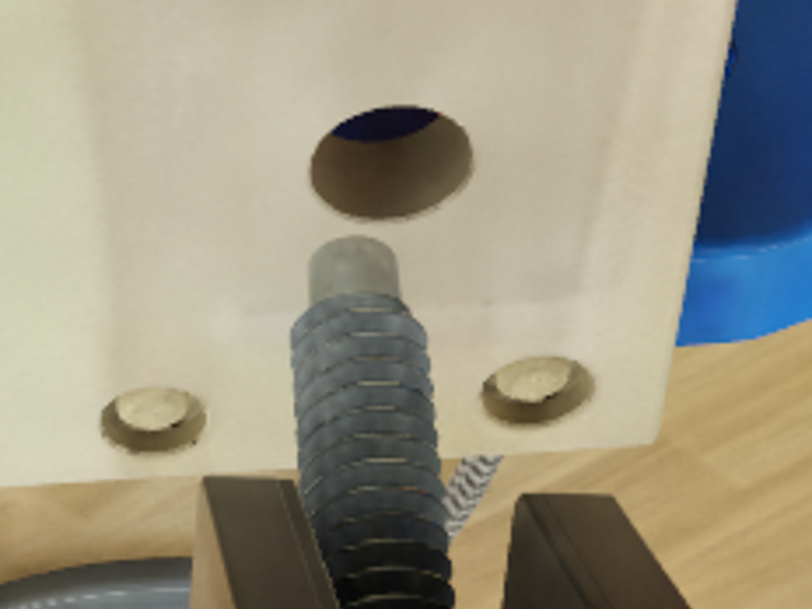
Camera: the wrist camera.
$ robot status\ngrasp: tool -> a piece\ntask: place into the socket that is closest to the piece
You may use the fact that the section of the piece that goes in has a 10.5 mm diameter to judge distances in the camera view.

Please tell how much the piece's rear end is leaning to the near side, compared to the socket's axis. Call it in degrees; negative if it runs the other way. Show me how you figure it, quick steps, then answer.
If it were straight, the piece would be seen about 48° from end-on
It's seen about 51° from end-on
Its rear end leans 51 - 48 = 3° to the far side, so its leading end points to the near side
Answer: -3
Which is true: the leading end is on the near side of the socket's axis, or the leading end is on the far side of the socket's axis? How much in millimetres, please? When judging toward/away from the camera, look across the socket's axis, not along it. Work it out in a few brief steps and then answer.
Leading end at (351, 261), socket at (391, 166)
Gap along the axis ≈ 13.9 mm
Pushed straight in, it lands at (336, 143)
Its miss has a component of 31.4 px to the near side
Scale that way ≈ 8.1 px/mm
Offset = 31.4 / 8.1 = 3.9 mm
Answer: near side, 3.9 mm
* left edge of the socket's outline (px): (310, 179)
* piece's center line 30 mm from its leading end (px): (377, 566)
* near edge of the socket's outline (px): (384, 109)
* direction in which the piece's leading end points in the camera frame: [0.04, -0.83, 0.56]
